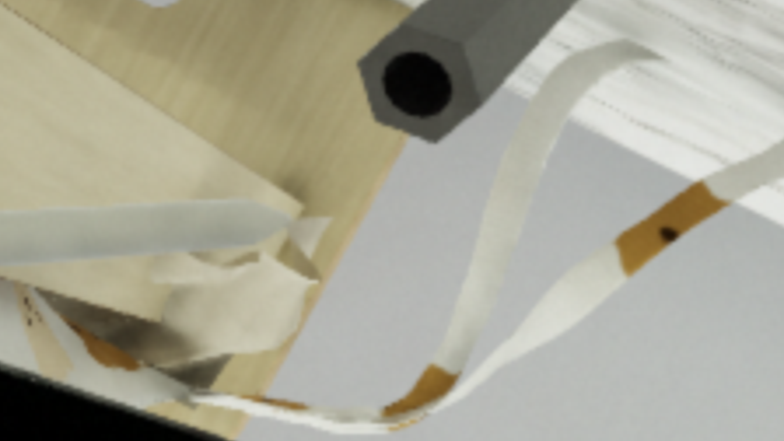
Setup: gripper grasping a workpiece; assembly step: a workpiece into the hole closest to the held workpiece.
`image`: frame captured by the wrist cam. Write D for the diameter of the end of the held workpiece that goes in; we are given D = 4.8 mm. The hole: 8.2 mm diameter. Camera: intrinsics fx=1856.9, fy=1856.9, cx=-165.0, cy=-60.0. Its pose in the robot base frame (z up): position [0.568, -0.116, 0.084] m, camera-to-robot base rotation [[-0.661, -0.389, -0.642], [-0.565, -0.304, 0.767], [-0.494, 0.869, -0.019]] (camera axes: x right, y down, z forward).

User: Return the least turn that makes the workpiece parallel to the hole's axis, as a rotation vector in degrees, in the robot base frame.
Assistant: [2, -16, -13]

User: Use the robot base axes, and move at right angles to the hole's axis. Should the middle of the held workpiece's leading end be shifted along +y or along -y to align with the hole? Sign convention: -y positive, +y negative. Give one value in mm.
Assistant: 1.5

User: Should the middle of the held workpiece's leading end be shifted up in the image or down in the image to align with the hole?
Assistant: up

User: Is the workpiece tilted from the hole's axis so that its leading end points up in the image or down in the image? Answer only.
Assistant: down

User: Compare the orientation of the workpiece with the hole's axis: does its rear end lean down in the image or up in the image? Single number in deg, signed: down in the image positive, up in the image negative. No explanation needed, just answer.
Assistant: -18

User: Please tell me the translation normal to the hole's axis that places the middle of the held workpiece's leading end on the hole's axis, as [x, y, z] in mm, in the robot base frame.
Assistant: [1.5, -1.5, -3.1]
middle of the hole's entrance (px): (417, 84)
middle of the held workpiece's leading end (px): (286, 219)
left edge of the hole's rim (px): (382, 76)
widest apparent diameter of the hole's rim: 73 px
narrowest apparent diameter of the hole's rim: 61 px
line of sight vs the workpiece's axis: 31°
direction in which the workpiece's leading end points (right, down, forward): [0.70, 0.07, 0.72]
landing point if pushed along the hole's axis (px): (399, 107)
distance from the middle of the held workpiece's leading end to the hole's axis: 3.8 mm
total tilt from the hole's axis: 21°
